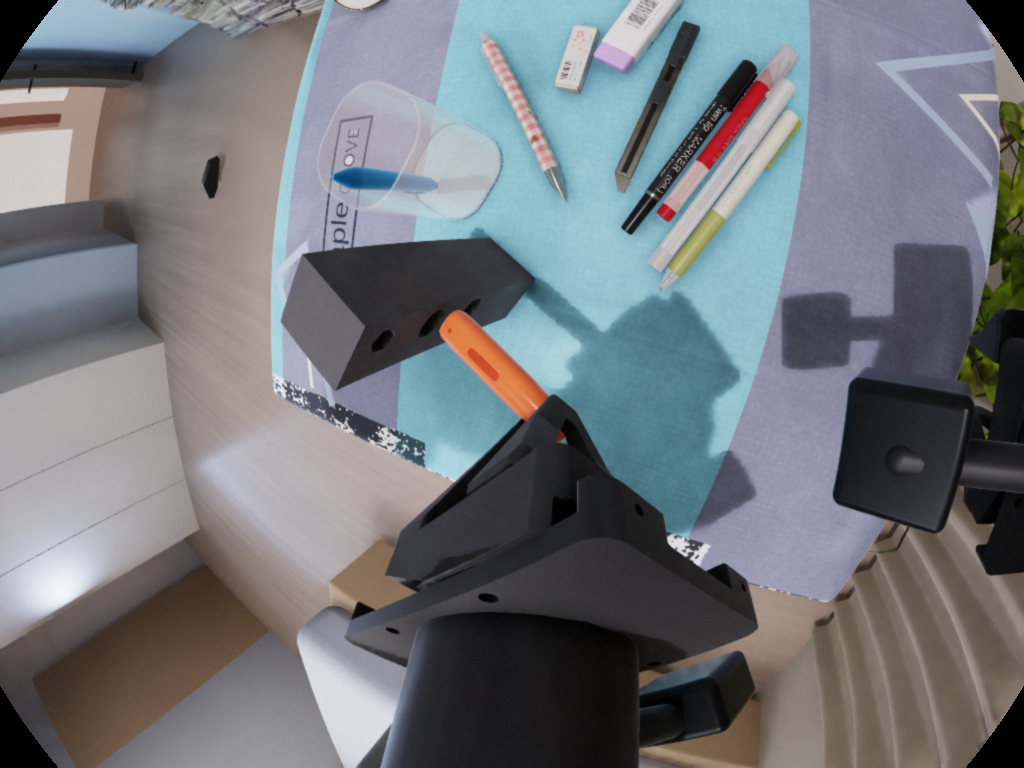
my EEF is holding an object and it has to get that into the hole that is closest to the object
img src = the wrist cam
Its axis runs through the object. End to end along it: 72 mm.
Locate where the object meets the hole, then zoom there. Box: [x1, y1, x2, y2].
[350, 240, 540, 430]
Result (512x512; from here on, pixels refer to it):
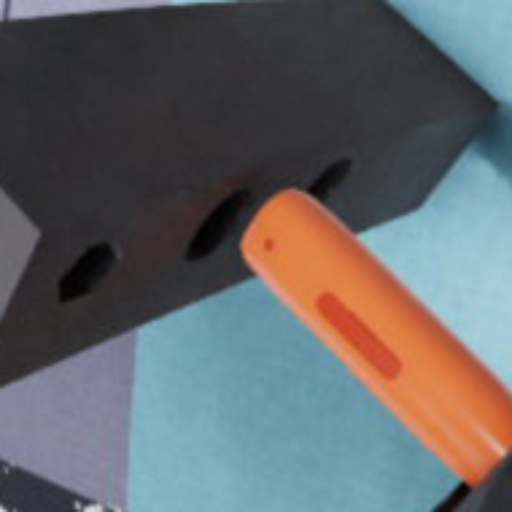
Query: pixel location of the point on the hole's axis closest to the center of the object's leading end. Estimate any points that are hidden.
(244, 248)
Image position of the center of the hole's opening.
(220, 224)
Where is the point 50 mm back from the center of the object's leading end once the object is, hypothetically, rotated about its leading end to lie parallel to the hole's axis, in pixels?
(480, 431)
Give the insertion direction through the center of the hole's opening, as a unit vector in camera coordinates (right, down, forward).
[-0.70, -0.70, 0.10]
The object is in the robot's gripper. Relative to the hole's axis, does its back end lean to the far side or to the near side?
near side
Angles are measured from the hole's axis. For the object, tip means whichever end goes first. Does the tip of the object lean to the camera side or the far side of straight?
It leans to the far side, by 5°.
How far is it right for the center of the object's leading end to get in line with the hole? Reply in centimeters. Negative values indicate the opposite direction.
-0.63
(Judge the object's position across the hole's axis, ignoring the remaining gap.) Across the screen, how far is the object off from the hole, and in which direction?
6.3 mm to the right
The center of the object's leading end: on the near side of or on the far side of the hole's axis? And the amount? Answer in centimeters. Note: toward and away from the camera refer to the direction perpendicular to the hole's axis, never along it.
near side, 0.34 cm
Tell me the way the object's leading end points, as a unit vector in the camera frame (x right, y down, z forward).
[-0.70, -0.69, 0.18]
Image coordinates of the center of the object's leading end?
(266, 217)
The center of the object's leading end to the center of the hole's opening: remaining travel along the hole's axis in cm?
0.60 cm
